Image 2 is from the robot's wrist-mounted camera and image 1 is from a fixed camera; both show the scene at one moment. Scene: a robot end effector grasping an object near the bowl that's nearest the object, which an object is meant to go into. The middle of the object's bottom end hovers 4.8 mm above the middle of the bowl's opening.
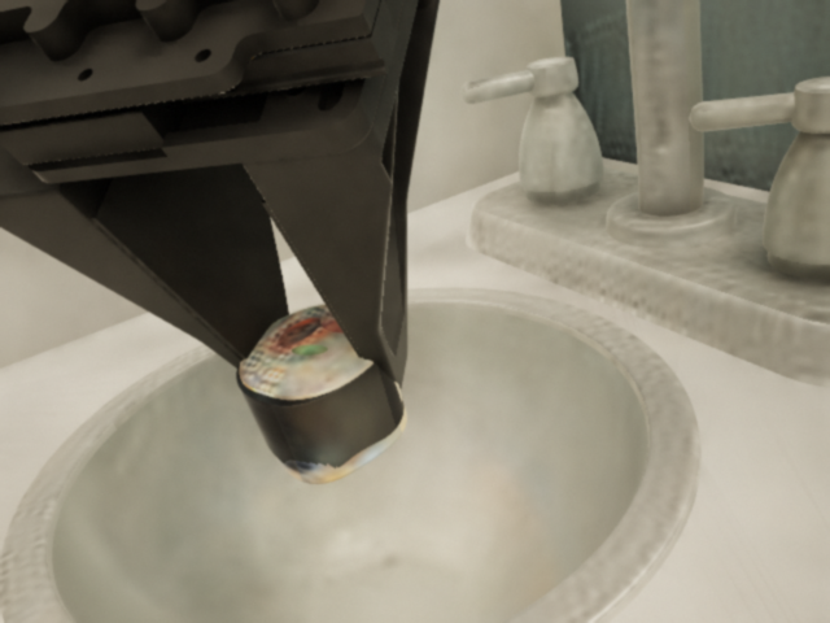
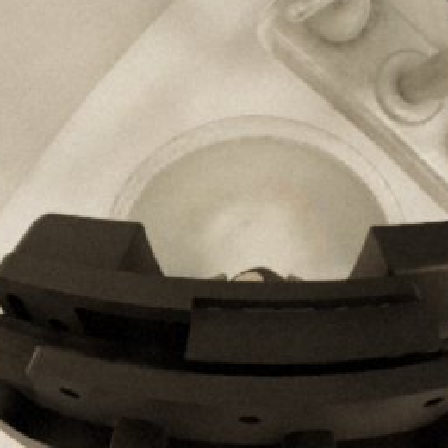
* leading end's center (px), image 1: [339, 433]
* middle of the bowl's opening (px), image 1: [346, 433]
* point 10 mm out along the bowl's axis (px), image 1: [337, 398]
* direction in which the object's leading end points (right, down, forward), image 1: [0.22, 0.81, 0.54]
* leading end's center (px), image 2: [259, 295]
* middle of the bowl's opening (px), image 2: [256, 279]
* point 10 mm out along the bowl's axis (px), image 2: [256, 286]
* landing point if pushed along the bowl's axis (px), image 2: [259, 291]
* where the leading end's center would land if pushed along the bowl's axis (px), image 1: [343, 450]

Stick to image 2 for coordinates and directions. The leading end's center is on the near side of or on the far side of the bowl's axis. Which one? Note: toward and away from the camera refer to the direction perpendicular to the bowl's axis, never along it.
far side

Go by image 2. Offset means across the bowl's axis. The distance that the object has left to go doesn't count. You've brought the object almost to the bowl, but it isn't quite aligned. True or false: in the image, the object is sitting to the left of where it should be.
False

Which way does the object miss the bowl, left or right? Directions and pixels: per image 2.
right

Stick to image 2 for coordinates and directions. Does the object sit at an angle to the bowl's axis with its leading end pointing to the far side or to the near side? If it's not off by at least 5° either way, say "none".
near side

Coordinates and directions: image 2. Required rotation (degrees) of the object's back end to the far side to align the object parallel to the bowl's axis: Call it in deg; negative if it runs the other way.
-8

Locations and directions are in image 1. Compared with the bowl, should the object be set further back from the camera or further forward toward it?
Further back

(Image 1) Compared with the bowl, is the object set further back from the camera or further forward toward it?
Further forward
